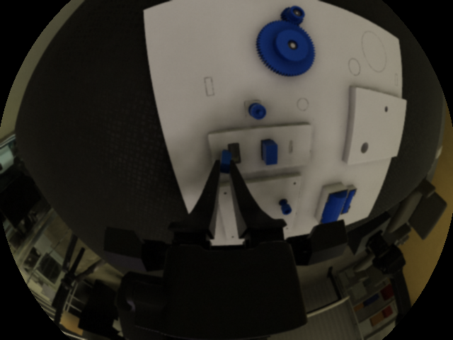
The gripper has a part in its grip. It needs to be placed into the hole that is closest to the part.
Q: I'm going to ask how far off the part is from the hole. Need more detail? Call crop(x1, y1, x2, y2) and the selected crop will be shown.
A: crop(160, 90, 260, 190)
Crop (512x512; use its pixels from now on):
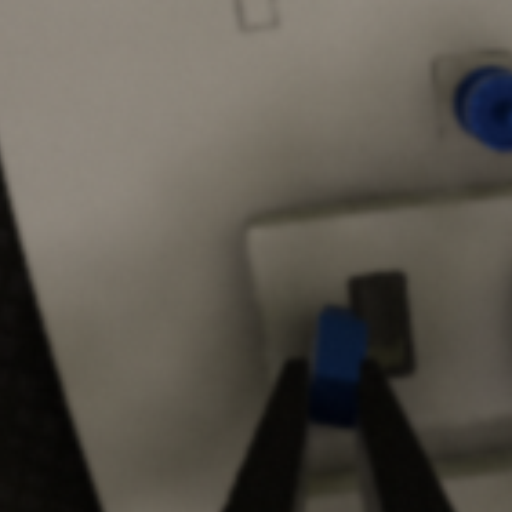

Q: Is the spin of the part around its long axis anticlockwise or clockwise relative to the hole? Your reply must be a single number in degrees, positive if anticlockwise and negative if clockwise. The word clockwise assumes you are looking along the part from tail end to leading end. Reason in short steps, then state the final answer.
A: Across its leading end, its midline runs from [315, 344] to [346, 349]
Matched to the hole, that would run from [315, 348] to [346, 344]
So it's rolled about 19° clockwise
Answer: -19

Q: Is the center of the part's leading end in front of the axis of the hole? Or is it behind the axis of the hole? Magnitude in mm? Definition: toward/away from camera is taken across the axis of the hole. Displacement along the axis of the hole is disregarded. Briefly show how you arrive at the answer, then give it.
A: Leading end at [331, 346], hole at [382, 327]
Gap along the axis ≈ 1.6 mm
Pushed straight in, it lands at [330, 343]
Its miss has a component of 10.3 px away from the viewer
Scale that way ≈ 4.35 px/mm
Offset = 10.3 / 4.35 = 2.4 mm
Answer: behind, 2.4 mm

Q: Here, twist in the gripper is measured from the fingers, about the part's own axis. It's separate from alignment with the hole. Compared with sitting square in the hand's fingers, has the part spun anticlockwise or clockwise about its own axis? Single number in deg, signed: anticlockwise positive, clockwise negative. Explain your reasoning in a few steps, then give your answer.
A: Across its leading end, its midline runs from [315, 344] to [346, 349]
Square in the fingers, that would run from [315, 347] to [346, 346]
So it's rolled about 12° clockwise
Answer: -12
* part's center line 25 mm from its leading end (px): [334, 400]
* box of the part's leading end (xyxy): [307, 303, 355, 388]
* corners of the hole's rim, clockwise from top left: [359, 286], [395, 281], [404, 366], [369, 371]
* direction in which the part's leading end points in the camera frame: [-0.04, -0.46, 0.89]
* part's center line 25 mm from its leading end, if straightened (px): [333, 403]
